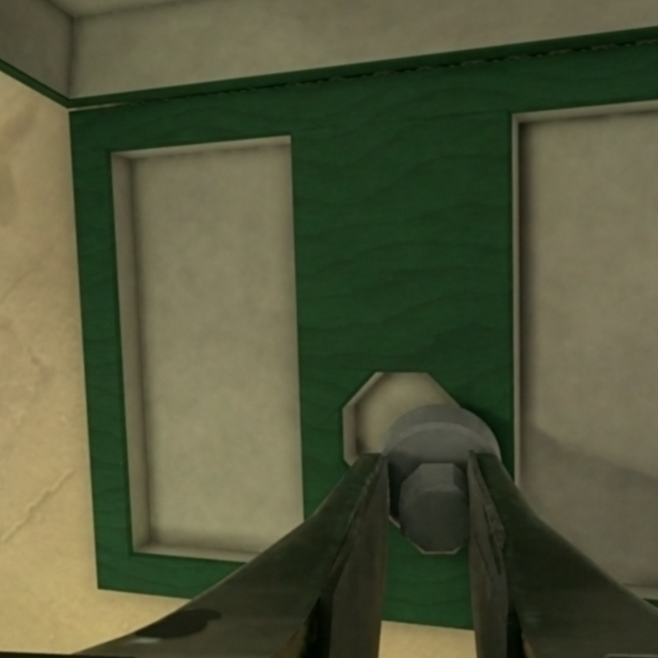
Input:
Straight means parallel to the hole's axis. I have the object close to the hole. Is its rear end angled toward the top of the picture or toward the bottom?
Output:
Bottom

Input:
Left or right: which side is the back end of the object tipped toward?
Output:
Right

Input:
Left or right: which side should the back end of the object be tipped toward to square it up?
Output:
Left

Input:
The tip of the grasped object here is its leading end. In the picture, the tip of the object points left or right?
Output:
left

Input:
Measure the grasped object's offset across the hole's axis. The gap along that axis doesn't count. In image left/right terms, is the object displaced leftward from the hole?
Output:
No

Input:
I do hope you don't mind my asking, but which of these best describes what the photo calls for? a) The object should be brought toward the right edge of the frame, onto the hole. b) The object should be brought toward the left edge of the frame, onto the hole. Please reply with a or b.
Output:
b

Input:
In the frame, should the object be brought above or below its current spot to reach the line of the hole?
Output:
Above

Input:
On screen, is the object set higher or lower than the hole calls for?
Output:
lower

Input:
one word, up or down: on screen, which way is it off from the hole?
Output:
down
